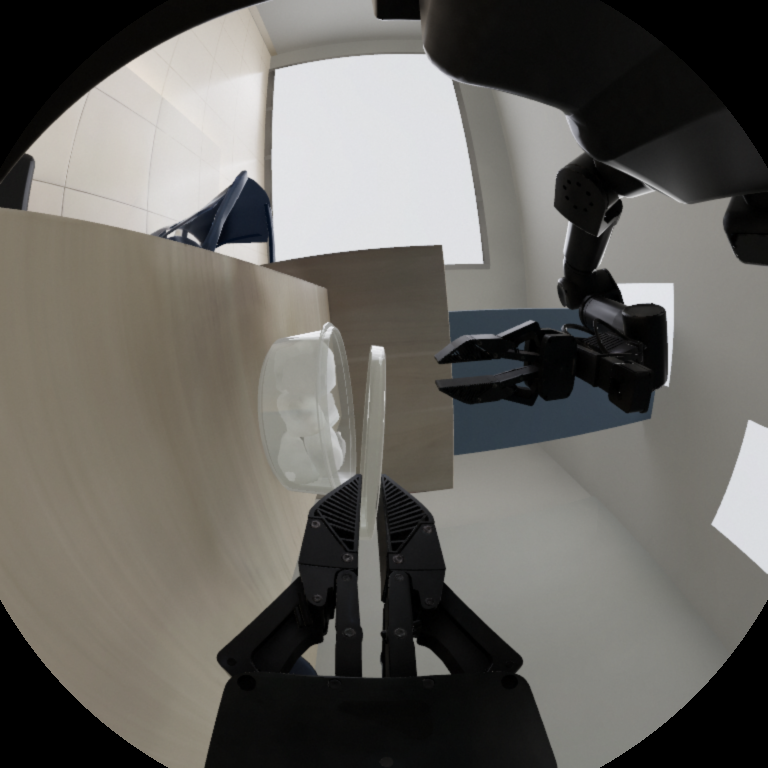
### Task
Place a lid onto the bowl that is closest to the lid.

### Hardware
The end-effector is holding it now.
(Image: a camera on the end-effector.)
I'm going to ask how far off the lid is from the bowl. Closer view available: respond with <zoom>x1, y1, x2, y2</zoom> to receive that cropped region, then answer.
<zoom>150, 250, 560, 660</zoom>
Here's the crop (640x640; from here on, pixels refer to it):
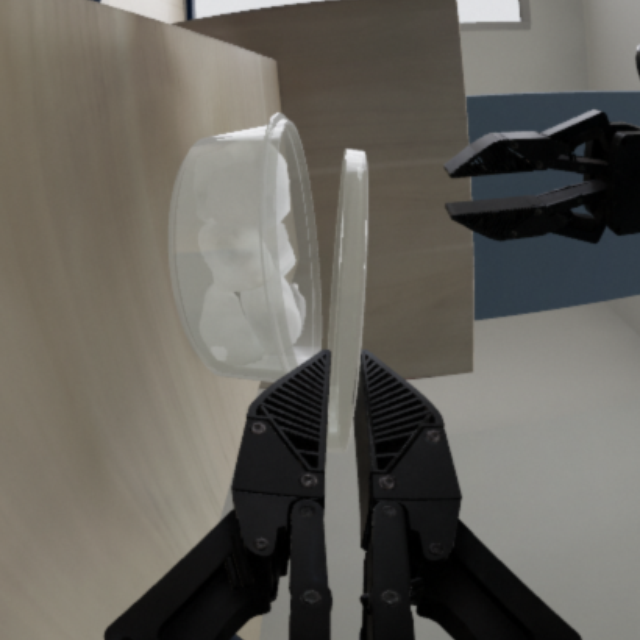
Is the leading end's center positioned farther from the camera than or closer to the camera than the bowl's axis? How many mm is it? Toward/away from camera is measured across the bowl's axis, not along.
Unclear from this view: probably between 20.0 mm closer and 4.0 mm farther. I'd look again from closer, or from another side.
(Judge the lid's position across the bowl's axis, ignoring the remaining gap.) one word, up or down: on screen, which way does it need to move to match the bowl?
up
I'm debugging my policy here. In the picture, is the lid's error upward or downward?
Downward
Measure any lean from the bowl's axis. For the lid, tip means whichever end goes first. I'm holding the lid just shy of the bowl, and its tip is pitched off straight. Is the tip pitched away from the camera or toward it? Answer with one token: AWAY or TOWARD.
TOWARD
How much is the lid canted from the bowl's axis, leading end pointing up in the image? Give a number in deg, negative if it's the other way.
9
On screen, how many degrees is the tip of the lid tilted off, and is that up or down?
9°, up
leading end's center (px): [332, 300]
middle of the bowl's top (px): [303, 253]
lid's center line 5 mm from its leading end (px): [342, 301]
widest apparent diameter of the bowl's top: 271 px
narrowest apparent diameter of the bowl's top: 41 px
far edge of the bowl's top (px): [318, 257]
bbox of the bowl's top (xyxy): [274, 118, 322, 388]
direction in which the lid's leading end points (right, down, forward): [-0.99, -0.08, -0.07]
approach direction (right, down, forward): [-1.00, 0.09, 0.00]
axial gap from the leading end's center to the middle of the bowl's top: 15.2 mm
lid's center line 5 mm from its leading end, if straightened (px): [342, 299]
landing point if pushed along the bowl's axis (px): [303, 302]
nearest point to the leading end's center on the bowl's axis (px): [330, 251]
